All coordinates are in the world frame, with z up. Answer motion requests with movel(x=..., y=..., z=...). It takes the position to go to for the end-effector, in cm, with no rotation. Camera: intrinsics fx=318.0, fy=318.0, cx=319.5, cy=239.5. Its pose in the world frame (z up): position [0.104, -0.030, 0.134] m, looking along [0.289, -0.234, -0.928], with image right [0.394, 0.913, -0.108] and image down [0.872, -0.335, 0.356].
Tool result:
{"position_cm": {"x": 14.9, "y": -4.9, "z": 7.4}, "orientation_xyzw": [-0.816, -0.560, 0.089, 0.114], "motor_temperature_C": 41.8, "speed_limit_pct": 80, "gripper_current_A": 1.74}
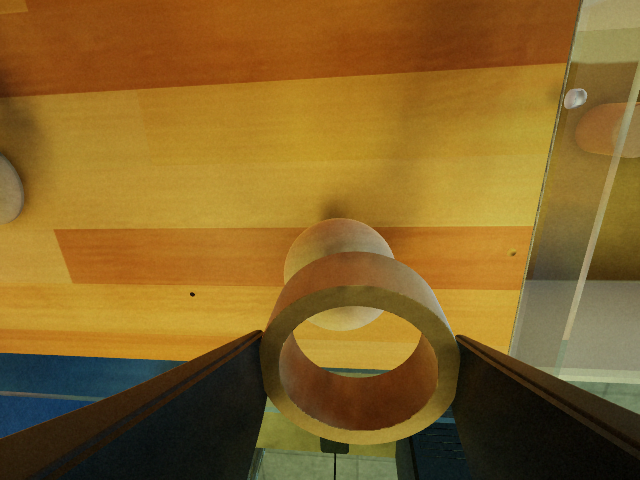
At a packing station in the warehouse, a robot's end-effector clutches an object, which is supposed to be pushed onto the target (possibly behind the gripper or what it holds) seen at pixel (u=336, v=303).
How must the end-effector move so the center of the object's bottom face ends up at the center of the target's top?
movel(x=15.1, y=-5.6, z=5.6)
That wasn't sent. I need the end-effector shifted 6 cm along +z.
movel(x=14.9, y=-4.9, z=13.4)
